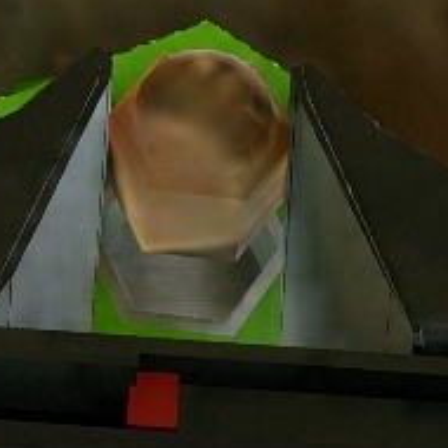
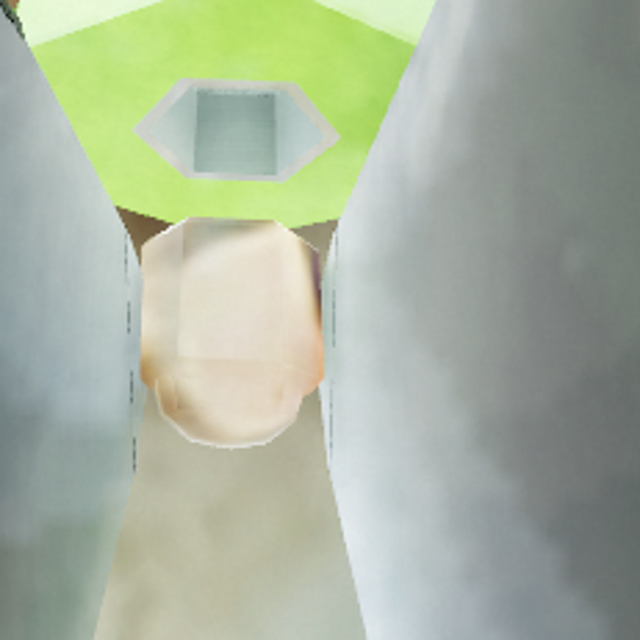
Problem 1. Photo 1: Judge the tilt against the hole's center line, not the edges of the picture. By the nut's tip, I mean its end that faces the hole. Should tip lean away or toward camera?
away
